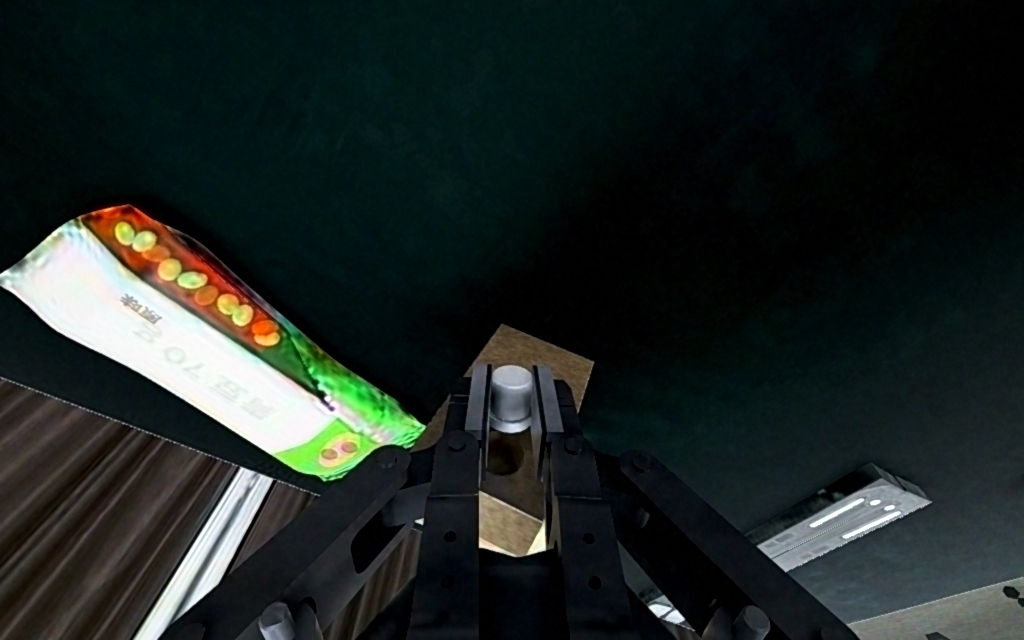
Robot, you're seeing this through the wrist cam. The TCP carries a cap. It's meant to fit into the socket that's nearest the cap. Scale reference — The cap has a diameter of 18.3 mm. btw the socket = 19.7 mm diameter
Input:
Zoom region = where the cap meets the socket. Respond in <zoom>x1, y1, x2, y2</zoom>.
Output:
<zoom>430, 310, 600, 480</zoom>
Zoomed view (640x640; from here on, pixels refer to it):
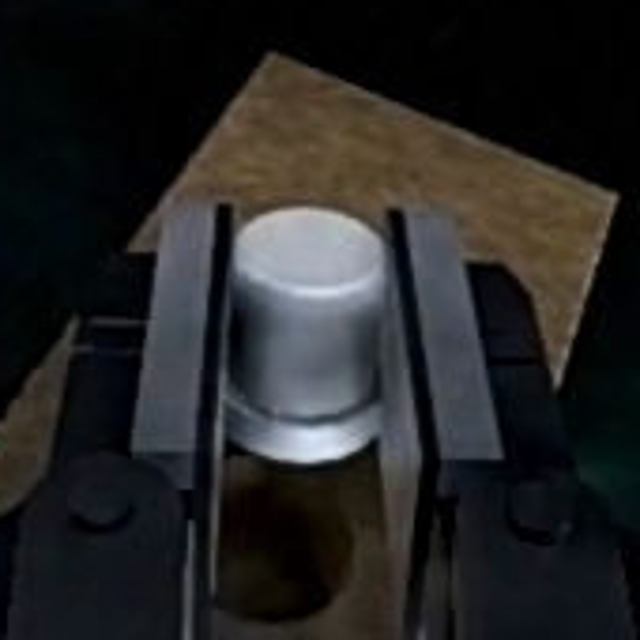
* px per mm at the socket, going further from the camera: 8.2
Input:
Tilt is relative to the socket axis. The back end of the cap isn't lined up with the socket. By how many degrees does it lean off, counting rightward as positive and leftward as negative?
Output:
-11°
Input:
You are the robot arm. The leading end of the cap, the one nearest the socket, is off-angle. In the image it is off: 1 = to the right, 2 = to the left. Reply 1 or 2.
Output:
1
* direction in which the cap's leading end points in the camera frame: [-0.07, 0.90, 0.44]
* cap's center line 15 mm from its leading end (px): (307, 281)
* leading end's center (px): (297, 402)
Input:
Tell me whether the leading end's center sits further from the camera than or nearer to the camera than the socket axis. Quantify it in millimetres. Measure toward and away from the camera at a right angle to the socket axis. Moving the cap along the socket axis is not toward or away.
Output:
further, 8 mm
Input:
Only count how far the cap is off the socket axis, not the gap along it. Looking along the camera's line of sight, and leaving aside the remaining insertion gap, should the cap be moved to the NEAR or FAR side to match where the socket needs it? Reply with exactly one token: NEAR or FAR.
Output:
NEAR
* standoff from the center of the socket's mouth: 12 mm
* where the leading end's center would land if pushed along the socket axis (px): (272, 475)
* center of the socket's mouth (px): (261, 536)
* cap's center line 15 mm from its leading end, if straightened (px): (330, 301)
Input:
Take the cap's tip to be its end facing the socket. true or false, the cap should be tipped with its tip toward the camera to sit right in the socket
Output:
false
